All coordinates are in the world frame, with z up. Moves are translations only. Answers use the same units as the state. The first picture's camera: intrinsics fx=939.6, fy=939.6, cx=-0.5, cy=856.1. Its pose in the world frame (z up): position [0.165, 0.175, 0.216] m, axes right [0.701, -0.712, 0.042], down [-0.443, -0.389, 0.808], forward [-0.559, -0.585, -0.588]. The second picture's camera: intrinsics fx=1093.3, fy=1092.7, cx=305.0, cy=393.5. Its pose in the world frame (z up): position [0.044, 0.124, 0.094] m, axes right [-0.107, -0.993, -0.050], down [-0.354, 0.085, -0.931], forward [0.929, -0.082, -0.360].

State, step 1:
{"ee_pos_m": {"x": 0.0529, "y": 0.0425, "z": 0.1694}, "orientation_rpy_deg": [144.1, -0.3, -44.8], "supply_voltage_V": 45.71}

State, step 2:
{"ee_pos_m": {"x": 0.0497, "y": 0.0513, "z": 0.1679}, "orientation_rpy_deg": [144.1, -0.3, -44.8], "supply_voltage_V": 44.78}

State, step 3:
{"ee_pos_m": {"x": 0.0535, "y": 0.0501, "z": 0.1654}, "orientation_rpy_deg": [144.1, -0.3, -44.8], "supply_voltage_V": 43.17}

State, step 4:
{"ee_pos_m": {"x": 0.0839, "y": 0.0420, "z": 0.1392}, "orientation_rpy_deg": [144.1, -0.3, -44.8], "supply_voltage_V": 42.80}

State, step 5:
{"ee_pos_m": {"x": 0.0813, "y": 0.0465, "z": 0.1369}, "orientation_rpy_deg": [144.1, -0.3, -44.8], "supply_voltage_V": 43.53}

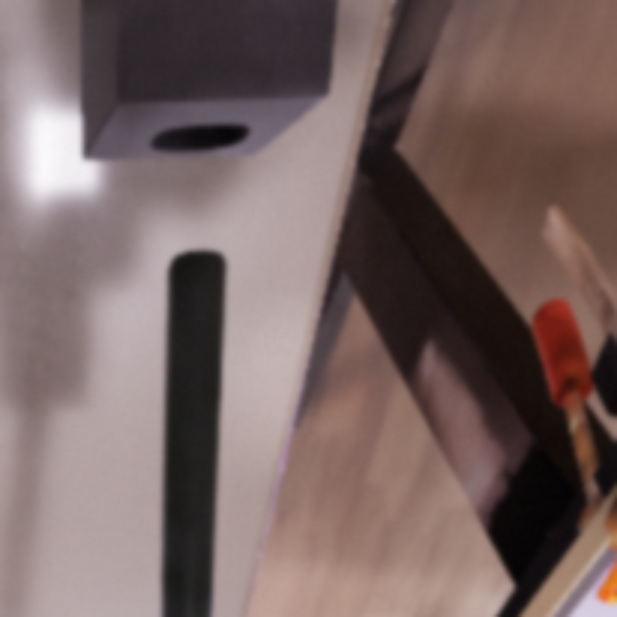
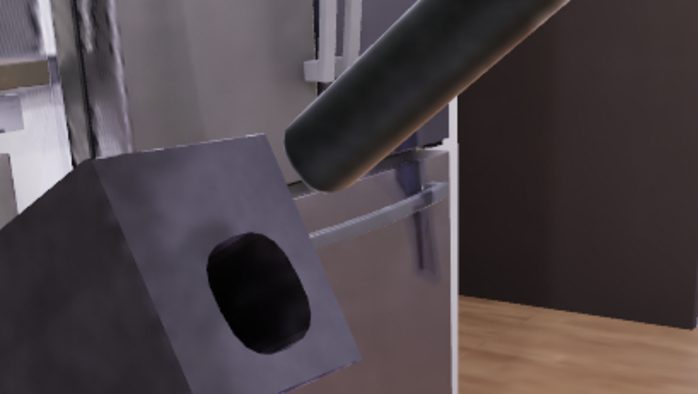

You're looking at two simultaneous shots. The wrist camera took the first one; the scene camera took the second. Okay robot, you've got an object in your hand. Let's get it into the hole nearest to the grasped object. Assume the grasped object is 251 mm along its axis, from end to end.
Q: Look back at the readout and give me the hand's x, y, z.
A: {"x": 0.0813, "y": 0.0465, "z": 0.1369}

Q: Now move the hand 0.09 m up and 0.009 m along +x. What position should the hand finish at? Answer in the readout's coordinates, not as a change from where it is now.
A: {"x": 0.0903, "y": 0.0465, "z": 0.2269}

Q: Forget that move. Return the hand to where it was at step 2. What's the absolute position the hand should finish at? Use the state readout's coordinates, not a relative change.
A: {"x": 0.0497, "y": 0.0513, "z": 0.1679}

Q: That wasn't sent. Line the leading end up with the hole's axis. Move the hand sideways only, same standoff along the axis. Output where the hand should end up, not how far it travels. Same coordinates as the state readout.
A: {"x": 0.0796, "y": 0.0426, "z": 0.1297}
